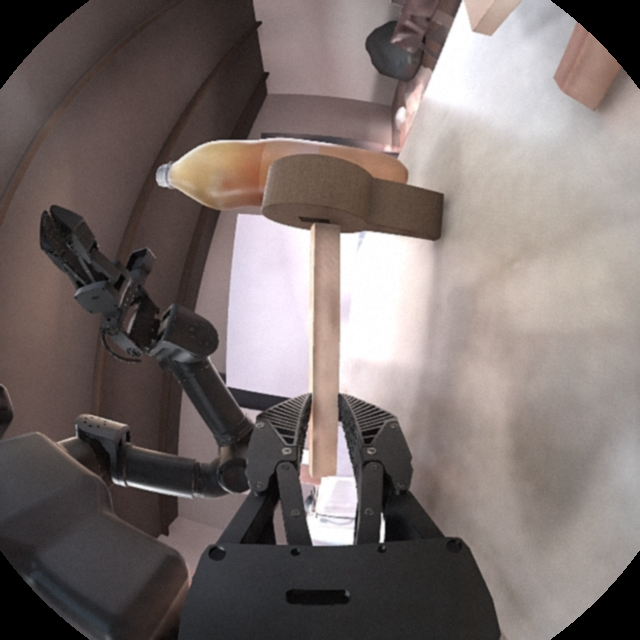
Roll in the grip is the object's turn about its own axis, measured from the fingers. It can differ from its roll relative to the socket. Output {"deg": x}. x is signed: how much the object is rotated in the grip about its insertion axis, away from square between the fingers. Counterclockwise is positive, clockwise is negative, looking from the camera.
{"deg": -14.5}
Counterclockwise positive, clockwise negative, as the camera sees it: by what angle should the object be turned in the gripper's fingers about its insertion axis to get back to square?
14.5°
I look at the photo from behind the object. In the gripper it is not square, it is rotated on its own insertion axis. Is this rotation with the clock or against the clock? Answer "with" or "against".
with
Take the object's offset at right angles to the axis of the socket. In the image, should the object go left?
Yes
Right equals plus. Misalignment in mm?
8.1 mm
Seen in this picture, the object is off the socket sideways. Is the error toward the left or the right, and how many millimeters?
Toward the right, 8.1 mm
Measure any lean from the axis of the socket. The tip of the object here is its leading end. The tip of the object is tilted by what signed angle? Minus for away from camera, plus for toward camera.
-8.8°
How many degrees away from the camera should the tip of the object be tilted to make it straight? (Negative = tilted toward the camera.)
-8.8°
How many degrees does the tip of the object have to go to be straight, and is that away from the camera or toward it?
8.8°, toward the camera
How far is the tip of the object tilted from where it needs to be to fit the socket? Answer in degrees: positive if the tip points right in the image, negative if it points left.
-7.1°
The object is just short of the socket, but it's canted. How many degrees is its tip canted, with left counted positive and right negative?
+7.1°
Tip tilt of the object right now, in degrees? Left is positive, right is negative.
+7.1°
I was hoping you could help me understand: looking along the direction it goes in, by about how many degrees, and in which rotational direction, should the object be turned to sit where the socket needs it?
21.3° counterclockwise
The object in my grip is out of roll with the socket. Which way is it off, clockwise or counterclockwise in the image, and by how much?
Clockwise, by 21.3°.
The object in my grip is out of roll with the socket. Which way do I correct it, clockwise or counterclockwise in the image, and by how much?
Counterclockwise, by 21.3°.
